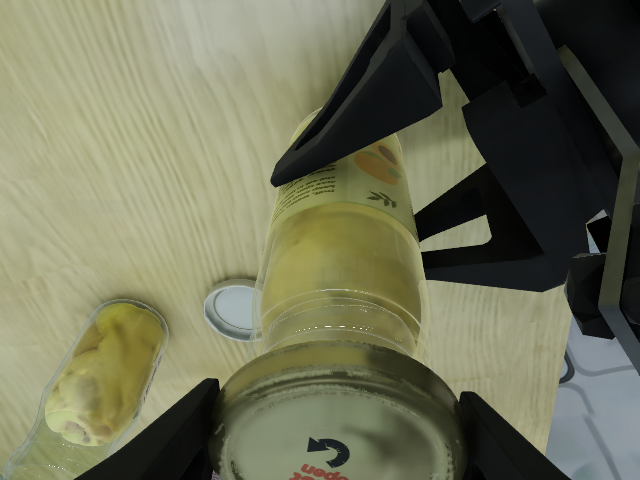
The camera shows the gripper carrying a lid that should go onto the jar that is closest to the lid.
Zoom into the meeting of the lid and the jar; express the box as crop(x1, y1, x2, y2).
crop(190, 130, 540, 480)
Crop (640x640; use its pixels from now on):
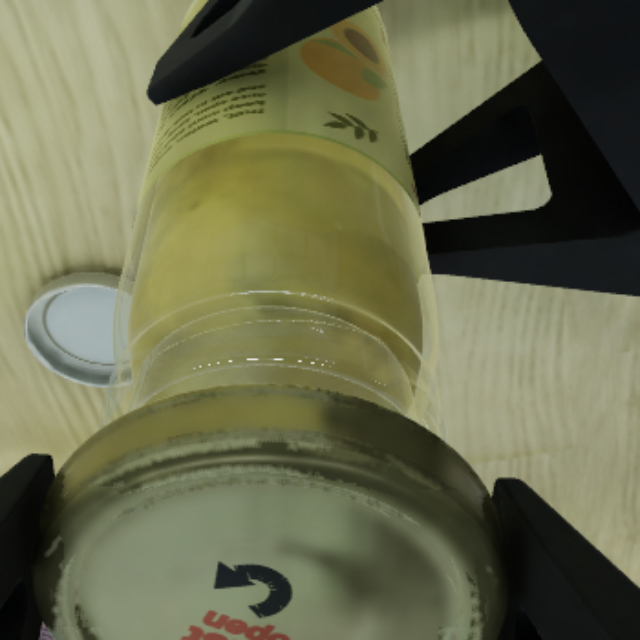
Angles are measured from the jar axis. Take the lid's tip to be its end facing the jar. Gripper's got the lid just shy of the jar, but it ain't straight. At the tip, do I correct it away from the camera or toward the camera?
Toward
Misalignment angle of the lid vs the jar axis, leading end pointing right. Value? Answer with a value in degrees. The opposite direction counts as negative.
-0.3
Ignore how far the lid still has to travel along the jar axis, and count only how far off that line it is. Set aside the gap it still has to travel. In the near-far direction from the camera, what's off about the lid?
It's too near the camera.
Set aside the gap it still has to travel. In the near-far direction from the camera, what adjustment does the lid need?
Move it farther from the camera.
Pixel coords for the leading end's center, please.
(268, 552)
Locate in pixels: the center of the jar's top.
(270, 473)
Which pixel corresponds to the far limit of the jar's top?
(268, 564)
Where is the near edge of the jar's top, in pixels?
(273, 355)
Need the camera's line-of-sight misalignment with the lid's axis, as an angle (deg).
52.5
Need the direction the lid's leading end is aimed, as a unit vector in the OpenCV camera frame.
[0.05, -0.50, 0.86]
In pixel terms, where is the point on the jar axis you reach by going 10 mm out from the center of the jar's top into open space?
(269, 535)
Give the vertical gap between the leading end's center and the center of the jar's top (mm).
18.4
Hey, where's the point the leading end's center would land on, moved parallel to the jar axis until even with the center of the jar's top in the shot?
(271, 430)
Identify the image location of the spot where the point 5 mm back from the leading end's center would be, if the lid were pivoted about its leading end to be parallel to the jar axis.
(267, 591)
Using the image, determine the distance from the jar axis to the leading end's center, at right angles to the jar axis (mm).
10.1
